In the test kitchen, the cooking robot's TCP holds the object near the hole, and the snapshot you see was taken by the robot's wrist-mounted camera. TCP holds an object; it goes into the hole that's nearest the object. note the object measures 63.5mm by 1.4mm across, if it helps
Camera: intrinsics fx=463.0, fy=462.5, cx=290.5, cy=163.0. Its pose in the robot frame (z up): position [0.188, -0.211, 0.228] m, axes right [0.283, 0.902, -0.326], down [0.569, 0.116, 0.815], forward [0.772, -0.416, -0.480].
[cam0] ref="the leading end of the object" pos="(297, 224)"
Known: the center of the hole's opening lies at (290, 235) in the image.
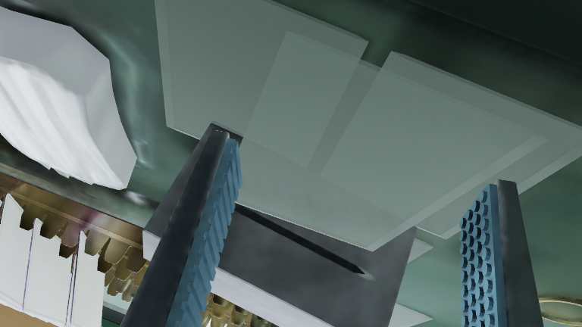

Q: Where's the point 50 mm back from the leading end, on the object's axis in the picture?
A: (348, 169)
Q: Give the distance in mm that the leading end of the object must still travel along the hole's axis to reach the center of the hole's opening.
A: 1.7 mm
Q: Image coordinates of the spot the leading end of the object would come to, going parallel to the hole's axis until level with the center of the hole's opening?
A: (296, 226)
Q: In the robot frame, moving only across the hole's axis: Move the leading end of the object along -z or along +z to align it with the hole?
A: +z
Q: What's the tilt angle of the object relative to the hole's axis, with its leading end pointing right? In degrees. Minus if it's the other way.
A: -1
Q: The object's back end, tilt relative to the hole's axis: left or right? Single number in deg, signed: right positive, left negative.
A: 1
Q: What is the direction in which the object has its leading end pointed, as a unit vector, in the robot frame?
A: [0.83, -0.56, 0.04]
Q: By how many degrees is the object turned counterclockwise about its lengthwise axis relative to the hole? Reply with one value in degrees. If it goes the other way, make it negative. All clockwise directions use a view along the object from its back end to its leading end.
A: 9
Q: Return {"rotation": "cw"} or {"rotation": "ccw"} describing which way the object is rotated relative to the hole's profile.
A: {"rotation": "ccw"}
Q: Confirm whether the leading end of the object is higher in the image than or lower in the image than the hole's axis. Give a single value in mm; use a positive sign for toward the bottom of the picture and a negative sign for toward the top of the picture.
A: -3.9
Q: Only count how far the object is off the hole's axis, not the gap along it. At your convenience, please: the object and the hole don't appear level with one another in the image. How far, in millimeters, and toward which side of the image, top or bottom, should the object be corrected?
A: Toward the bottom, 3.9 mm
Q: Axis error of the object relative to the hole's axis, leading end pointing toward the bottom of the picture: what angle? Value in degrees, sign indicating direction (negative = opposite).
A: 2
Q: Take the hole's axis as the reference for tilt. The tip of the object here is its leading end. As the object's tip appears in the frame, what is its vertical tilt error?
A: Tip tilted down
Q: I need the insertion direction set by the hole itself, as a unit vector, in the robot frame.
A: [0.83, -0.56, 0.00]
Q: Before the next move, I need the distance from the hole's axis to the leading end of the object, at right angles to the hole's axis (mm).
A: 4.5 mm
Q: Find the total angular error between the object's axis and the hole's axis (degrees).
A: 2°
